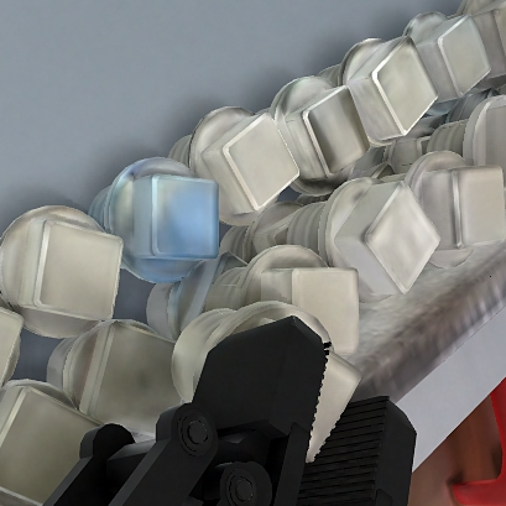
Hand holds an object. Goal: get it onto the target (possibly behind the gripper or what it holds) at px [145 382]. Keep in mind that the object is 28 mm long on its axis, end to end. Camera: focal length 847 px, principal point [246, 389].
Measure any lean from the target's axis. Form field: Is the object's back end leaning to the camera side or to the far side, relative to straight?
The back end leans 3° to the camera side.
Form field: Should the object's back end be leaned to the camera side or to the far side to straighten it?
The back end should be leaned 3° to the far side.
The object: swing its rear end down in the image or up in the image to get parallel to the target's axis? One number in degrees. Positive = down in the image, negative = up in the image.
-11
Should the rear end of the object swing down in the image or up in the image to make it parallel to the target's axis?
up
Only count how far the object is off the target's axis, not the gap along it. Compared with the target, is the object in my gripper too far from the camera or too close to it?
It's too far from the camera.
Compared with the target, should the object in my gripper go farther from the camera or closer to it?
It should go closer to the camera.
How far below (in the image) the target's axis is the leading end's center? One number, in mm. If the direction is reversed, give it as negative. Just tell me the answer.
-6
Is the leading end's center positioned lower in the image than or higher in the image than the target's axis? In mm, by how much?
higher, 6 mm
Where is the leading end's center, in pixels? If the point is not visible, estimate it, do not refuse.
[215, 359]
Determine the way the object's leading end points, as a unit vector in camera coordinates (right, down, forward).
[-0.53, -0.25, 0.81]
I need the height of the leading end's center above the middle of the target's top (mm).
22 mm
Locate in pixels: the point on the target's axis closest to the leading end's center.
[206, 390]
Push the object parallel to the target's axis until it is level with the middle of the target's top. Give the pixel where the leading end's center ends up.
[154, 355]
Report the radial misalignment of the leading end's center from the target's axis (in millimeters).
6 mm
